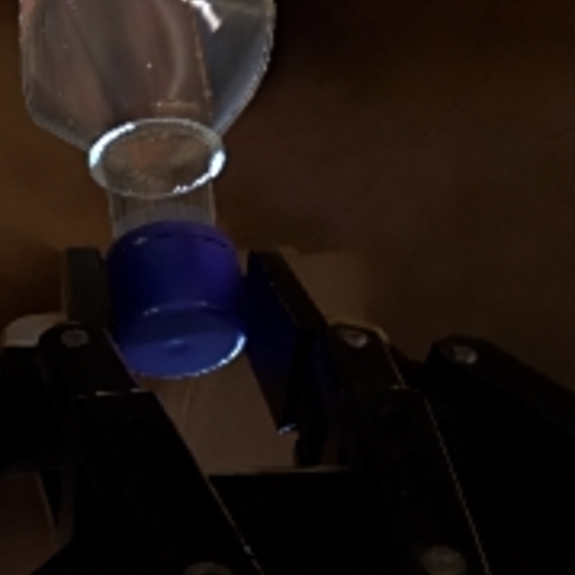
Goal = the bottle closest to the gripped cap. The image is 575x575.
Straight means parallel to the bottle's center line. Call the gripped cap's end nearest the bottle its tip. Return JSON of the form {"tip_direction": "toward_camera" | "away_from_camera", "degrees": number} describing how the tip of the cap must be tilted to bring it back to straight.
{"tip_direction": "toward_camera", "degrees": 11}
